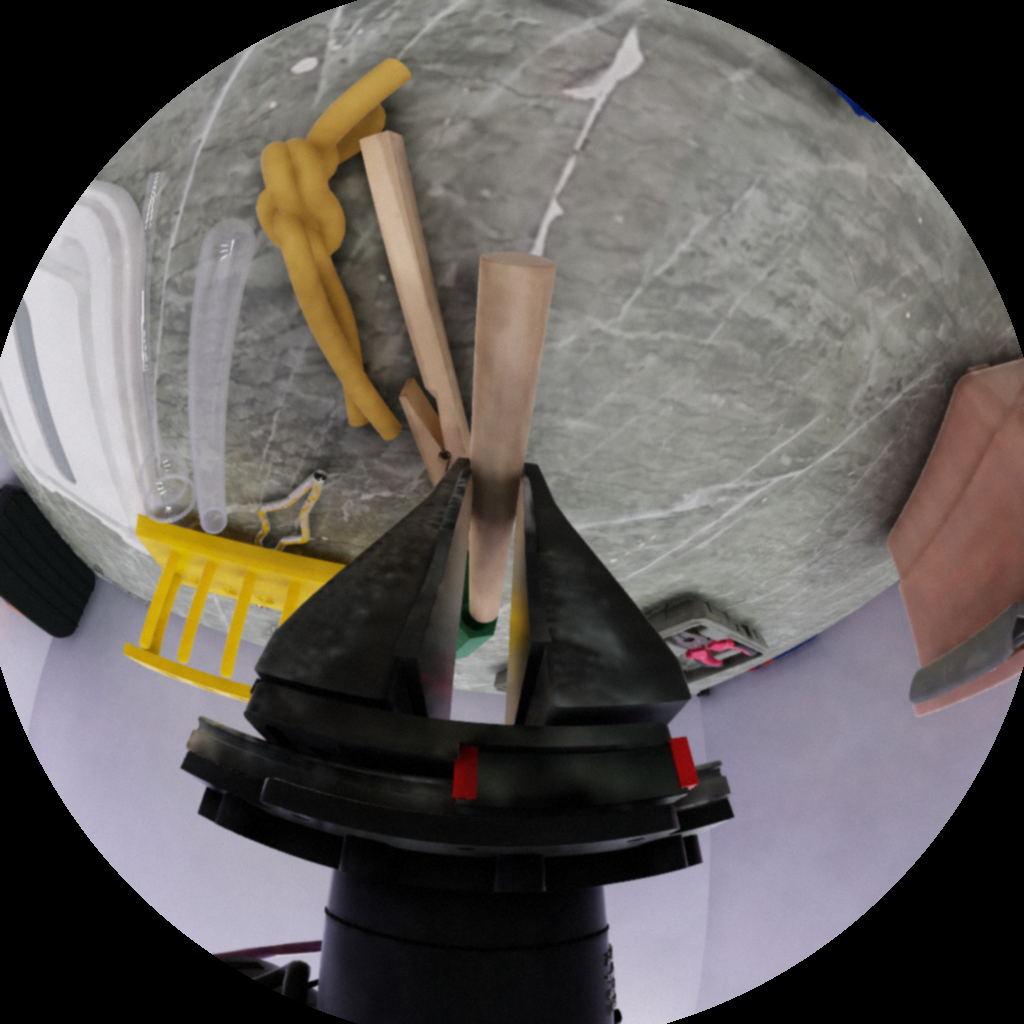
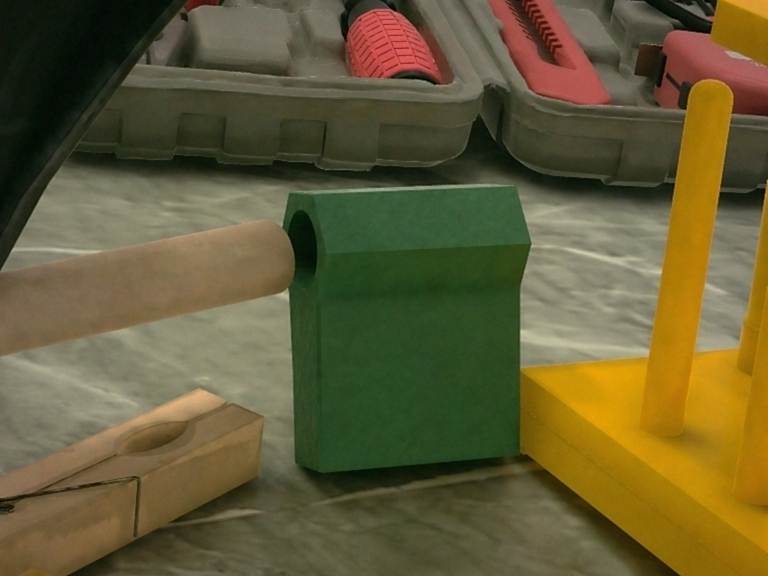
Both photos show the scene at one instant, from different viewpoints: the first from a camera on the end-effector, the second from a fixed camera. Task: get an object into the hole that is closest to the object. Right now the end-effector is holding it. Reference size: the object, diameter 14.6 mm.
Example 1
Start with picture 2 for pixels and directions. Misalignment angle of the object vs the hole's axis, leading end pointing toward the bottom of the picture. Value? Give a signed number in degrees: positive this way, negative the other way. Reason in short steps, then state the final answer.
Leading end at x=270, y=256
50 mm back along its center line: x=55, y=302
If it were straight, that would be at x=18, y=269
The difference has a component of 34.6 px toward the bottom of the picture
At about 5.48 px/mm, that's 34.6 / 5.48 = 6.3 mm
Its back end leans asin(6.3 / 50) = 7° that way, so its leading end points toward the top of the picture
Answer: -7
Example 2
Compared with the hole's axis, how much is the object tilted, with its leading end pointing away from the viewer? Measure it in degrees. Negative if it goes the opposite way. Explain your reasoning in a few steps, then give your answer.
If it were straight, the object would be seen about 69° from end-on
It's seen about 52° from end-on
Its back end leans 69 - 52 = 17° toward the viewer, so its leading end points away from the viewer
Answer: 17
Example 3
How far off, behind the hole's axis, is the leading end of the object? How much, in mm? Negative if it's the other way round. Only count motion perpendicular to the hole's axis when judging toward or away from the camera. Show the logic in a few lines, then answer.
Picture 2: leading end at x=270, y=256, hole at x=302, y=249
Picture 1: leading end at x=484, y=609, hole at x=476, y=616
Let g be the gap along the axis, d the offset away from picture 2's camera, and s the offset downward in picture 2
s ≈ 1.0 mm
In picture 2 it looks 6.1 mm out along the axis: 0.93 g + 0.37 d = 6.1
In picture 1 it looks 5.2 mm out along the axis: 0.49 g + 0.75 d + 0.45 s = 5.2
Solving: g = 5.5 mm, d = 2.8 mm
Answer: 2.8
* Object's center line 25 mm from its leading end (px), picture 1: x=486, y=584
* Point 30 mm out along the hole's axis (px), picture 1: x=499, y=591
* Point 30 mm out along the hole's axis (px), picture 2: x=154, y=257
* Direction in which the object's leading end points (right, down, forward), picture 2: [0.74, -0.17, 0.64]
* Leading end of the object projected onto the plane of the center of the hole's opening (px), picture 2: x=297, y=255
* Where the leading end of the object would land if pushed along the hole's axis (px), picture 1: x=480, y=613
